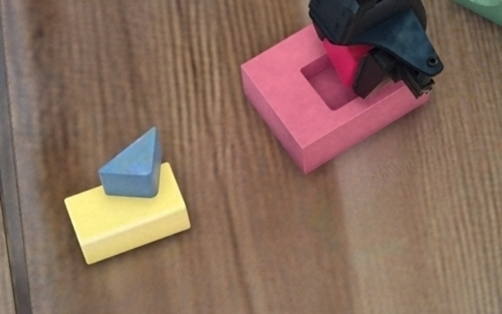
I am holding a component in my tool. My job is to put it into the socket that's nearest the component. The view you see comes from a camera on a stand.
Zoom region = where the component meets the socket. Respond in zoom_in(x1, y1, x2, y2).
zoom_in(210, 0, 440, 230)
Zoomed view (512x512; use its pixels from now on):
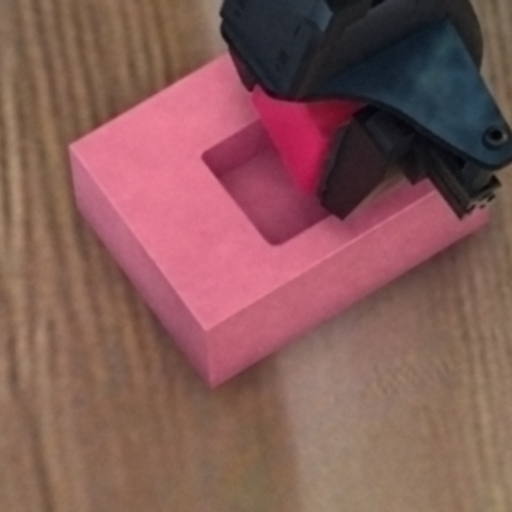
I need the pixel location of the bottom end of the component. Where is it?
(329, 128)
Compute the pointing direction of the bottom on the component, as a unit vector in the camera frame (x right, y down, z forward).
[-0.14, 0.41, 0.90]
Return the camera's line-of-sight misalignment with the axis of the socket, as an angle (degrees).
28.5°
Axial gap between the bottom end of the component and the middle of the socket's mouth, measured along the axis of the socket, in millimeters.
4 mm
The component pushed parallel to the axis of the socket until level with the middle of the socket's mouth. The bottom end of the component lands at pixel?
(330, 137)
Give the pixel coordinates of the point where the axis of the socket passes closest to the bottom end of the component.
(290, 160)
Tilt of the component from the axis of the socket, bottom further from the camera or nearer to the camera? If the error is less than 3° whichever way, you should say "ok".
ok
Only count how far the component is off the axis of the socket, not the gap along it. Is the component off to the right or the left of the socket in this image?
The right
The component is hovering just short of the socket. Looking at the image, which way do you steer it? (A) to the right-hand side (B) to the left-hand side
B
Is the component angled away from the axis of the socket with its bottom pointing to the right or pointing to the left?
Left
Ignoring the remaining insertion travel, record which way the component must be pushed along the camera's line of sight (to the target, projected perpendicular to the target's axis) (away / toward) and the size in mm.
Toward, 8 mm
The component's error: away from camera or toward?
Away from the camera.
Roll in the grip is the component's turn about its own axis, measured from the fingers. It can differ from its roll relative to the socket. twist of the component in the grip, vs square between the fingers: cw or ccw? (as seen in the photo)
cw
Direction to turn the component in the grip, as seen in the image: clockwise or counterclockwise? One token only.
counterclockwise
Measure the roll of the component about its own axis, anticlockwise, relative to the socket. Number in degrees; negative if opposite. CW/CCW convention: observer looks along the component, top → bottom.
-7.4
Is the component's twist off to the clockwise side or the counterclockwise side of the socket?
clockwise
